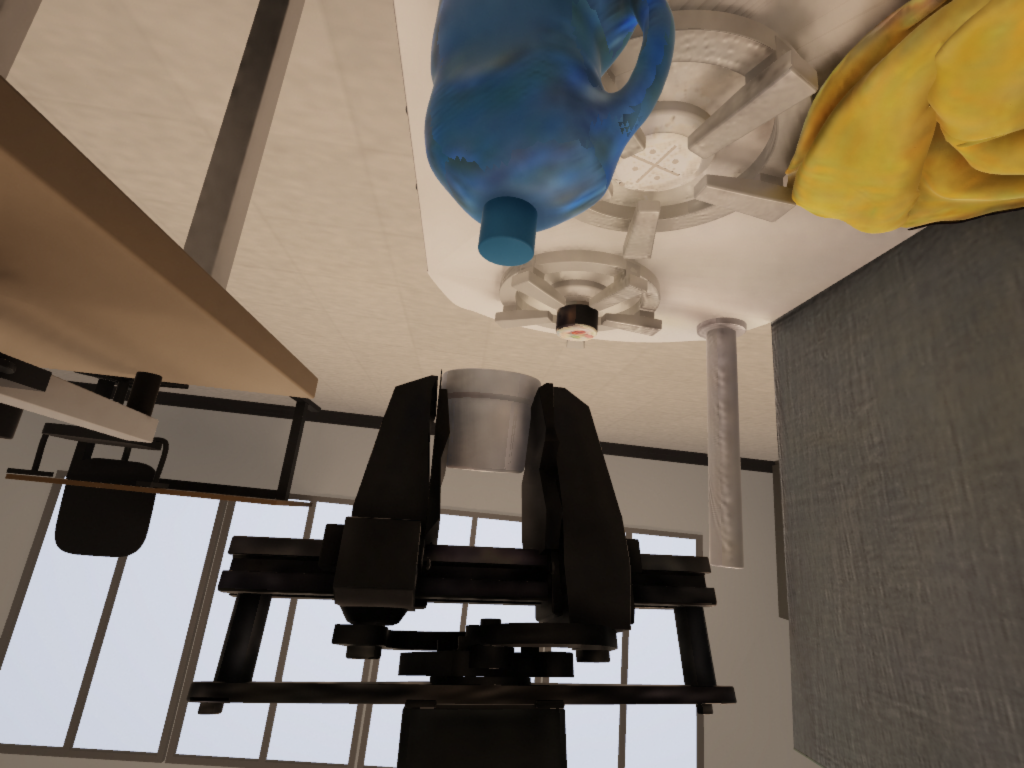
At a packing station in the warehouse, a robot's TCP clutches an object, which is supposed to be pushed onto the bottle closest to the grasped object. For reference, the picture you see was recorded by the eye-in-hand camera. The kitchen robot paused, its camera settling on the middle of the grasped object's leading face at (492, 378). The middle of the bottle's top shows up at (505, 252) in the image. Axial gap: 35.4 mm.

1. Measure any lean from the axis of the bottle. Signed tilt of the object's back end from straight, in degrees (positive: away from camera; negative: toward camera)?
+5°
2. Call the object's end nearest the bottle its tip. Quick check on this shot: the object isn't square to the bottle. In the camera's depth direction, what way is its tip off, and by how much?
Toward the camera, 5°
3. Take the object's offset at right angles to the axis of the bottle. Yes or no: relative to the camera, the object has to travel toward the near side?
Yes
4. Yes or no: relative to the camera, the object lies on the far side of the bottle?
Yes
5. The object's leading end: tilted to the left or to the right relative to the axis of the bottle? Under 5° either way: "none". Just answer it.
none
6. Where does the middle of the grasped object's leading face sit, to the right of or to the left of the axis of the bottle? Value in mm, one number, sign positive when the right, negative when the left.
+0.1
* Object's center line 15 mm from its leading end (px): (487, 436)
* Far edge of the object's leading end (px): (491, 386)
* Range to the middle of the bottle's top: 13.9 cm
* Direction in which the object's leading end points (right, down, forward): [0.08, -0.98, 0.18]
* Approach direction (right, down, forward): [0.10, -0.96, 0.26]
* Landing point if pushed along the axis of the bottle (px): (505, 256)
